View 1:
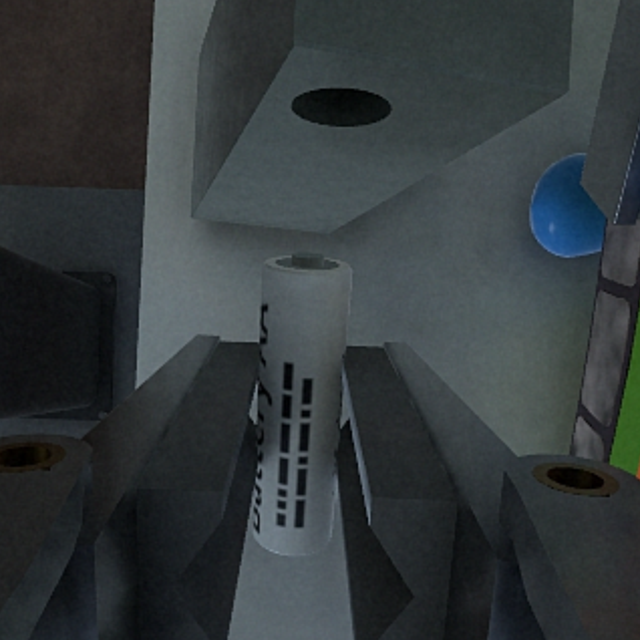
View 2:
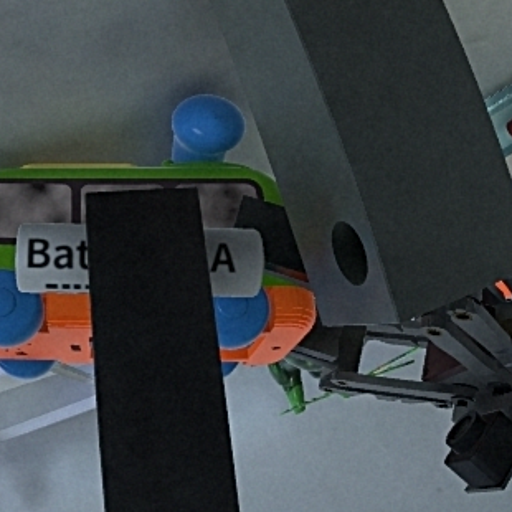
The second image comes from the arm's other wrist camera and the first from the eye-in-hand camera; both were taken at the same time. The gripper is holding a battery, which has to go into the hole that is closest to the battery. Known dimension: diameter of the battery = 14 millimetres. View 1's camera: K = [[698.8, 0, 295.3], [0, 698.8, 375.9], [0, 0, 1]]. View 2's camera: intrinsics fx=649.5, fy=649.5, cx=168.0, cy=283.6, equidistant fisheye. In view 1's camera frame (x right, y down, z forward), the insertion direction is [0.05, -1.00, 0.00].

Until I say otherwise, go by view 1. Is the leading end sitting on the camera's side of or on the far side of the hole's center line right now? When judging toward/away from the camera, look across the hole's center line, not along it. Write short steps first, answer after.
View 1: leading end at (307, 255), hole at (341, 108)
View 2: leading end at (262, 263), hole at (349, 253)
Let g be the gap along the axis, d the offset away from view 1's camera, and s the offset to the right in view 1
s ≈ -3.8 mm
In view 1 it looks 21.3 mm out along the axis: 0.93 g + 0.36 d + 0.01 s = 21.3
In view 2 it looks -3.9 mm across the axis (down is positive): -0.97 d + 0.26 s = -3.9
Solving: g = 21.8 mm, d = 3.0 mm
=> Far side
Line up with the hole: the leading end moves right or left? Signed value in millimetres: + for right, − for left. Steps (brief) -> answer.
Leading end at (307, 255), hole at (341, 108)
Gap along the axis ≈ 21.7 mm
Pushed straight in, it lands at (315, 115)
Its miss has a component of 25.2 px left
Scale that way ≈ 6.58 px/mm
Offset = 25.2 / 6.58 = 3.8 mm
=> 3.8
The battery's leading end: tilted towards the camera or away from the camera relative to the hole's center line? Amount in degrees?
Towards, 20°
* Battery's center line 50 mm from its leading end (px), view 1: (292, 535)
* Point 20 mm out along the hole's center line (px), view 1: (333, 241)
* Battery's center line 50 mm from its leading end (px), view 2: (19, 257)
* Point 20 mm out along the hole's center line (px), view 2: (270, 280)
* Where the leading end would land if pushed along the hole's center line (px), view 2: (349, 234)
